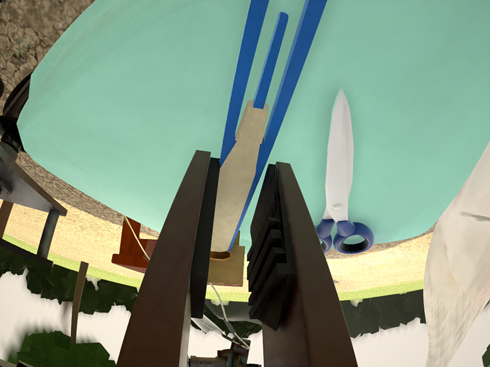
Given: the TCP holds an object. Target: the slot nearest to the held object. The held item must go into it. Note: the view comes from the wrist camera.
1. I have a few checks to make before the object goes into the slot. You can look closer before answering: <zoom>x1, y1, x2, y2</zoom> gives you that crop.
<zoom>170, 190, 270, 290</zoom>
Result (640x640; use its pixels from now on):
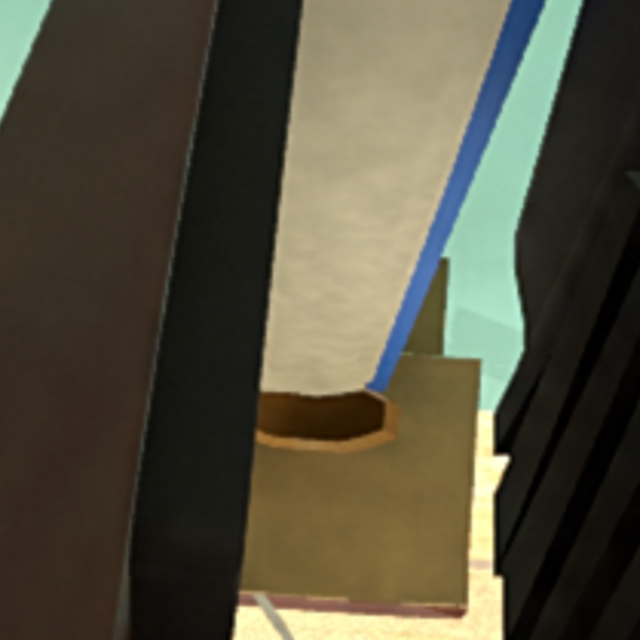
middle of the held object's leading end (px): (308, 377)
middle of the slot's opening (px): (316, 415)
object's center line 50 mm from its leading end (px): (378, 107)
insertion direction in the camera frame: [-0.12, 0.28, 0.95]

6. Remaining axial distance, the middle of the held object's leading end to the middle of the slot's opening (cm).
Unclear from nearly end-on: roughly 0 to 1.1 cm. A side view would help.
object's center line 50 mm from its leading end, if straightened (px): (318, 375)
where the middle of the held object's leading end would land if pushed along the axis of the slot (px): (308, 377)

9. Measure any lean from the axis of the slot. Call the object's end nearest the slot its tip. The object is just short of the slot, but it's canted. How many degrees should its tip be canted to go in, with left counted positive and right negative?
-4°

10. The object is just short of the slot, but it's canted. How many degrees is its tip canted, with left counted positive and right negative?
+4°

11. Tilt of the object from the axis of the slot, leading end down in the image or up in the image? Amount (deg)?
down, 17°

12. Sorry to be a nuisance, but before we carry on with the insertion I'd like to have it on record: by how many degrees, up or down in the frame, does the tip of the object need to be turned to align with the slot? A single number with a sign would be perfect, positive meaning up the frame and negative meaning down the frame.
+17°

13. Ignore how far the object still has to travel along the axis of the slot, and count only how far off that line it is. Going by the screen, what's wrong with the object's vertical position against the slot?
It's high

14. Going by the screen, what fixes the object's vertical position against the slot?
Bring it lower
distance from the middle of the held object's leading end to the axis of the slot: 0.3 cm
